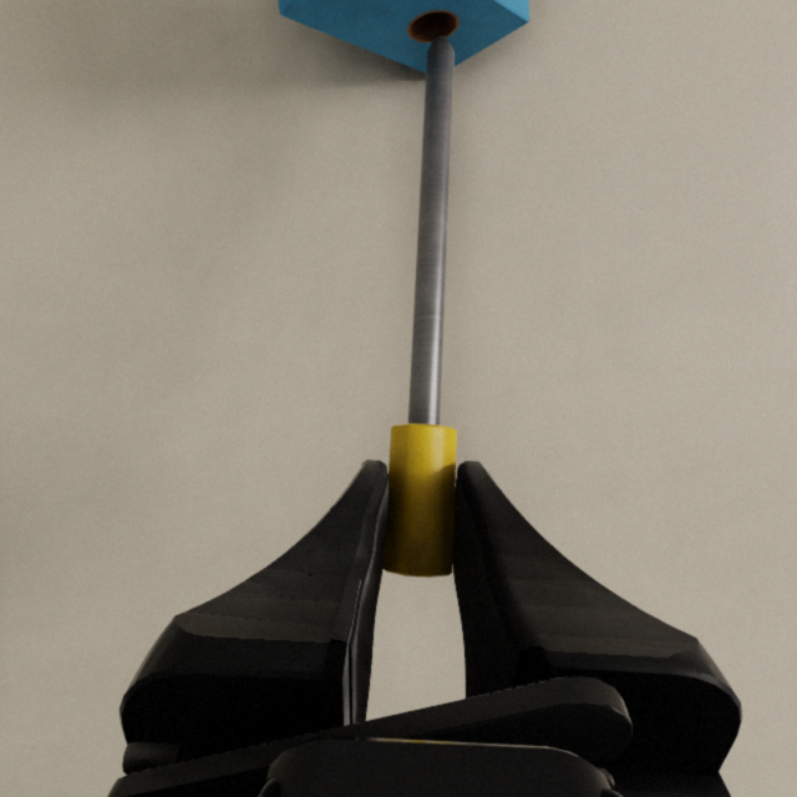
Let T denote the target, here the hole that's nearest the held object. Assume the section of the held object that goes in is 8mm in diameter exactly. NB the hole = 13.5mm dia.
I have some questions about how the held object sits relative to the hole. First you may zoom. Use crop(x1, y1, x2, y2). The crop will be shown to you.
crop(340, 0, 530, 190)
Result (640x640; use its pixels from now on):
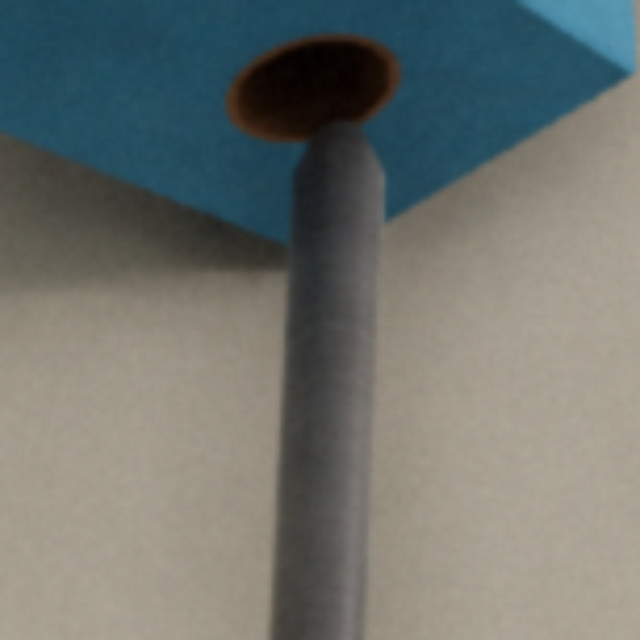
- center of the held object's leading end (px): (339, 143)
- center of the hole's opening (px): (312, 91)
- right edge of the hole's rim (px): (390, 74)
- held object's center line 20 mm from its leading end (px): (330, 343)
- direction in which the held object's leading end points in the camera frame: [0.05, -0.98, 0.19]
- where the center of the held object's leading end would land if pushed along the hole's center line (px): (334, 88)
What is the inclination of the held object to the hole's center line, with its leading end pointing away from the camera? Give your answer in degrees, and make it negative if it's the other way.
19.9
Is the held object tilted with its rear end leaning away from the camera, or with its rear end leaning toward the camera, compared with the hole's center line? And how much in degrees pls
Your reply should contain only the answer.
19.9 degrees toward
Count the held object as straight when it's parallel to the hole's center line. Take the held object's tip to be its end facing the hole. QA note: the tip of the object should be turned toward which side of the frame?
Left
